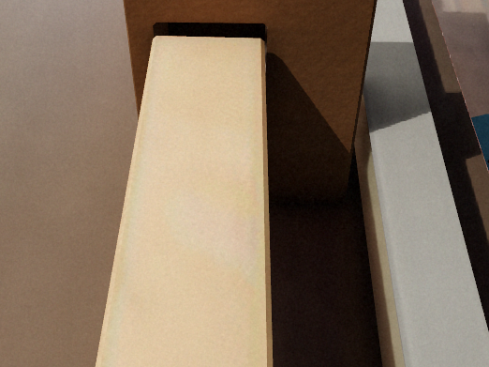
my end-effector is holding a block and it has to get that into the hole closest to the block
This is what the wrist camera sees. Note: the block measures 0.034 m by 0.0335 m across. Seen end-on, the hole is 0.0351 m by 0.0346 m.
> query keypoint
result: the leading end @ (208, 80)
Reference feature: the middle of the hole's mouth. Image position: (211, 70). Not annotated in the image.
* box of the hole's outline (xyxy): [152, 22, 267, 114]
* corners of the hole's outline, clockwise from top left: (152, 22), (267, 23), (264, 114), (160, 112)
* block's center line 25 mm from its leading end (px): (205, 134)
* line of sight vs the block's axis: 38 deg
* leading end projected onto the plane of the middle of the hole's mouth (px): (209, 75)

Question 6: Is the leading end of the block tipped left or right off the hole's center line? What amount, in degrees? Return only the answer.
1 deg left

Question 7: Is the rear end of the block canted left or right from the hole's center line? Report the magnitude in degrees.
1 deg right

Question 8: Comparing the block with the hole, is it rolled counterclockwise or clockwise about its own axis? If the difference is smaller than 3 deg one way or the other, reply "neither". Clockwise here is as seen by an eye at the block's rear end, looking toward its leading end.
neither

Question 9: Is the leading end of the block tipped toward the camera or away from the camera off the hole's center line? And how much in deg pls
1 deg toward

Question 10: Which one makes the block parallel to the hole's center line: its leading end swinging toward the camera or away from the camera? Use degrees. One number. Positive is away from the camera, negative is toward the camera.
+1

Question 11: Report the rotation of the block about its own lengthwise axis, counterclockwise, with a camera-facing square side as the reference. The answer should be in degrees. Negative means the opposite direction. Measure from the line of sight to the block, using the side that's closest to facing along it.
+3

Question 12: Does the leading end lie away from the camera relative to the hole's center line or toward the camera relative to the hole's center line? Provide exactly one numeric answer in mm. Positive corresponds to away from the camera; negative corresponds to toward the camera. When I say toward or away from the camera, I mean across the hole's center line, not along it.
+2.1

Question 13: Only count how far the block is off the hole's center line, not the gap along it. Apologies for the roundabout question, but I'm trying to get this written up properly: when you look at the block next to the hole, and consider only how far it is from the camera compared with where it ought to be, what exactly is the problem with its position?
It's too far from the camera
